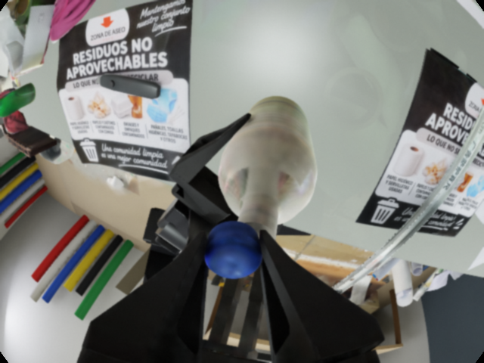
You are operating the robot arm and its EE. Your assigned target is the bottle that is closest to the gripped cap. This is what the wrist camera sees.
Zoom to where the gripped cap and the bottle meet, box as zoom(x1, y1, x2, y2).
zoom(160, 170, 300, 310)
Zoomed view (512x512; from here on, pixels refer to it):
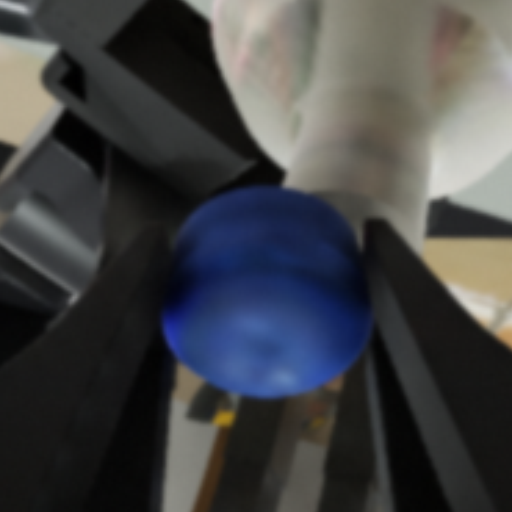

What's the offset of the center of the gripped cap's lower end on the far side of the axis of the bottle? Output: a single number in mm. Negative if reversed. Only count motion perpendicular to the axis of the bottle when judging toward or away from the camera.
-1

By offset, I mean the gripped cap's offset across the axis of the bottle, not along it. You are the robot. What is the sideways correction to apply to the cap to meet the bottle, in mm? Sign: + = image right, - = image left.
+11 mm

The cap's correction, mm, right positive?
11 mm

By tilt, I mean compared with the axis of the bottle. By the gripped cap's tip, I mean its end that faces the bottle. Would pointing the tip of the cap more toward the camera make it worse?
No

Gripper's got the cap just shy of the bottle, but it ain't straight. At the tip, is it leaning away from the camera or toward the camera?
Away

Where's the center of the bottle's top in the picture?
(345, 242)

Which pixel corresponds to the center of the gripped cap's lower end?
(266, 266)

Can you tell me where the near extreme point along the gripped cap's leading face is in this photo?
(278, 185)

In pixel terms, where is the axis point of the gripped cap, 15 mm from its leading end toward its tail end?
(267, 333)

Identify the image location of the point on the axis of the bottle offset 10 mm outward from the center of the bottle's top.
(333, 293)

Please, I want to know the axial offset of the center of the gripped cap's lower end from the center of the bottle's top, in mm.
9 mm

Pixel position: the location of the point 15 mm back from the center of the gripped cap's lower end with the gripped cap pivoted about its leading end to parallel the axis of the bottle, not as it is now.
(240, 351)

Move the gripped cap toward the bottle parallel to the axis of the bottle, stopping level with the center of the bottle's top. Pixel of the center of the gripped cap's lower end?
(280, 221)
